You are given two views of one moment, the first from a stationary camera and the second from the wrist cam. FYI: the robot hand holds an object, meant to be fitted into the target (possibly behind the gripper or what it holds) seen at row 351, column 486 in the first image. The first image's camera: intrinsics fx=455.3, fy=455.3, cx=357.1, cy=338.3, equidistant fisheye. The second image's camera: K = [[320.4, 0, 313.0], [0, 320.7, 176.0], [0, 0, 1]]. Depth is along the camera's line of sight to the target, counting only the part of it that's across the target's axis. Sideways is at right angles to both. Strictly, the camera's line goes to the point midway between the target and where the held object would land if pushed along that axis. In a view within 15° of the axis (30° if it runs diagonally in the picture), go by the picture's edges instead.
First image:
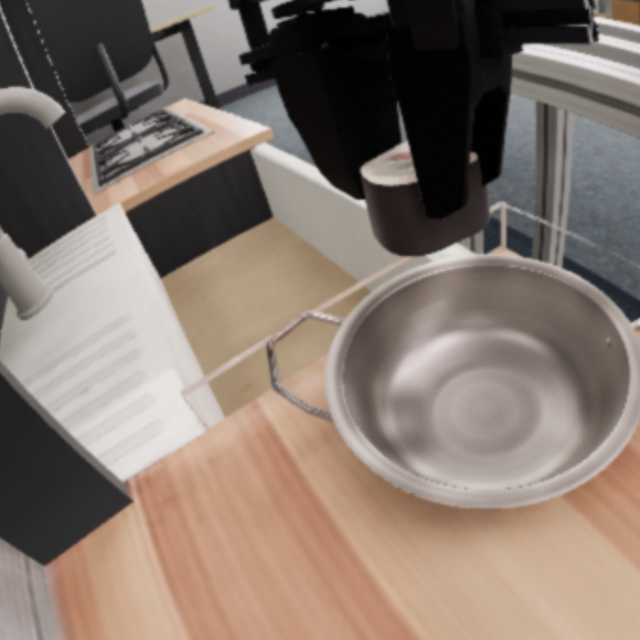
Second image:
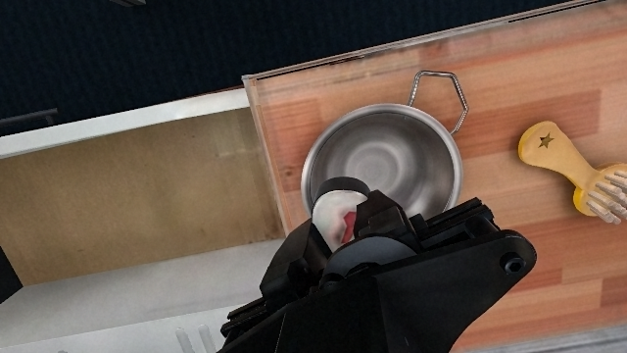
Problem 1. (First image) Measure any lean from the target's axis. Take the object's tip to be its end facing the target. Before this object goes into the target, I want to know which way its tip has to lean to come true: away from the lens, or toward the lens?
Away from the lens
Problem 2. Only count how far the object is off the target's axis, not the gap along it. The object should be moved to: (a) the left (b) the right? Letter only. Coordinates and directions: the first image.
b
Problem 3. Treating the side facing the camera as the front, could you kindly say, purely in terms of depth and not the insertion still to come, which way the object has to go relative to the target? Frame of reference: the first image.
Toward the front
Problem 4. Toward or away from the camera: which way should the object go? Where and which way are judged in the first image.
Toward the camera
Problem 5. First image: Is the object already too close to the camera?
No
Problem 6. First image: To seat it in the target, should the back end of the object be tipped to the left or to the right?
right
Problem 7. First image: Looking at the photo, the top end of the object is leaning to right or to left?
left
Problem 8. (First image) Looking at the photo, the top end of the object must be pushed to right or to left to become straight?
right
